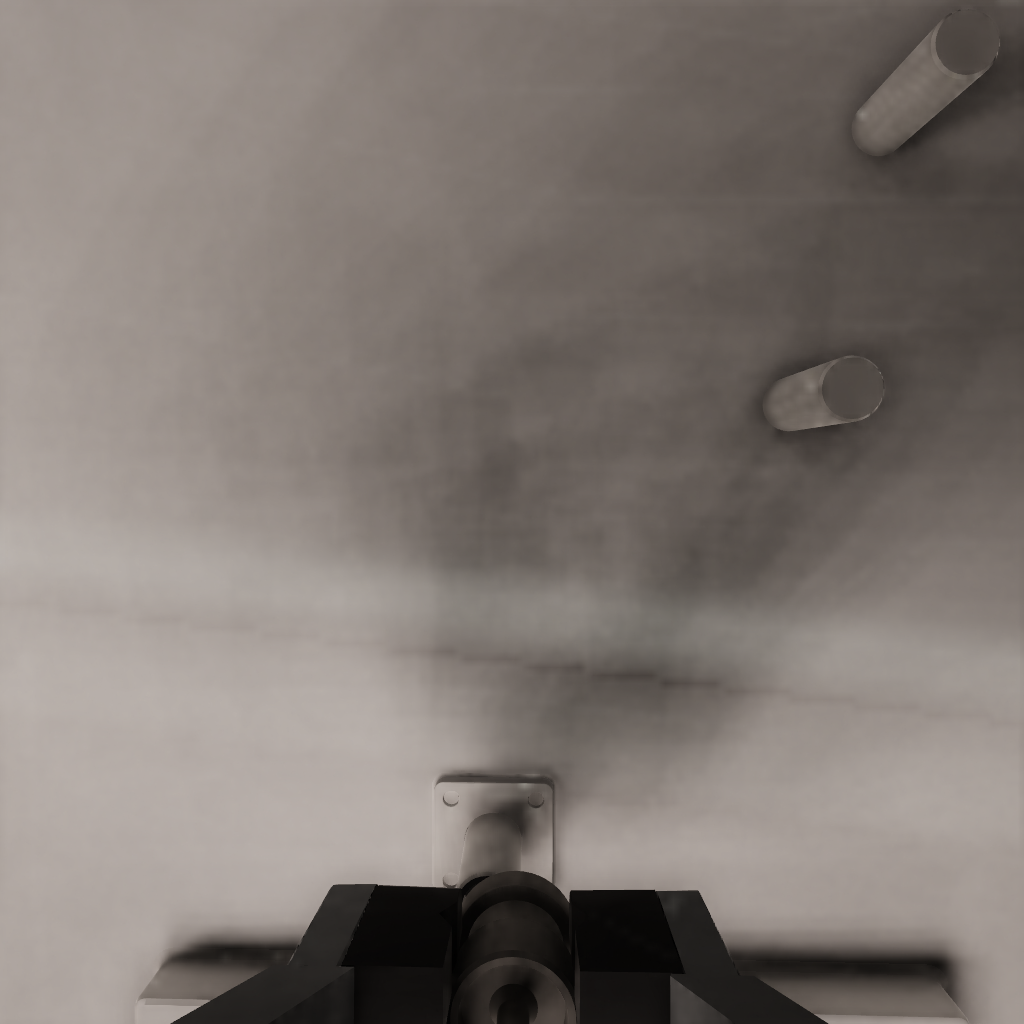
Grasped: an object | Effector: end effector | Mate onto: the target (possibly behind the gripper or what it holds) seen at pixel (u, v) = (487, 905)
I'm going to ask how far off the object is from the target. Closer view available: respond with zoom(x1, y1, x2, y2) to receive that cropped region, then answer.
zoom(410, 794, 640, 1024)
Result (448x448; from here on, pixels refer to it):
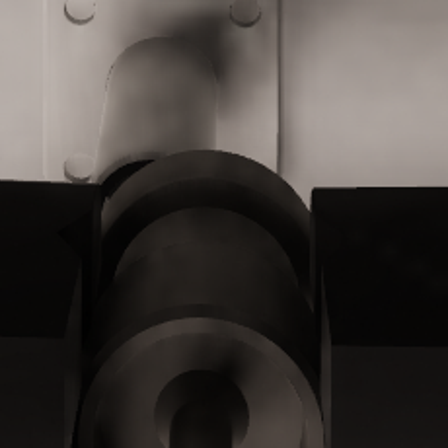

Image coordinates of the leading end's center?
(206, 262)

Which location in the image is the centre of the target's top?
(150, 218)

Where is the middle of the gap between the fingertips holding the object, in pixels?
(205, 289)

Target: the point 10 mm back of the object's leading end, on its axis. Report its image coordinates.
(203, 372)

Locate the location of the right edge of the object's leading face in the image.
(323, 270)

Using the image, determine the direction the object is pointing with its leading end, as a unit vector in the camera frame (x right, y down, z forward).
[0.03, 0.00, 1.00]

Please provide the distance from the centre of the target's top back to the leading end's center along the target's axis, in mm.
1.3

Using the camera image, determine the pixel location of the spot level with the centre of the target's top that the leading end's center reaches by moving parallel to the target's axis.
(206, 248)

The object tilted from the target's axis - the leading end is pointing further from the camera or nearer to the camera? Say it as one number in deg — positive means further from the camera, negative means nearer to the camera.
3

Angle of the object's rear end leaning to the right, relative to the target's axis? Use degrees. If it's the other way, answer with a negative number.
0

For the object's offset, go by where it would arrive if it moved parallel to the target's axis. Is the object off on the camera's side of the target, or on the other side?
the other side

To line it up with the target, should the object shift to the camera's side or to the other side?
the camera's side

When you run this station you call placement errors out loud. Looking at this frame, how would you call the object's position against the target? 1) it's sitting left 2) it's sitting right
2

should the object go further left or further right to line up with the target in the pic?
further left
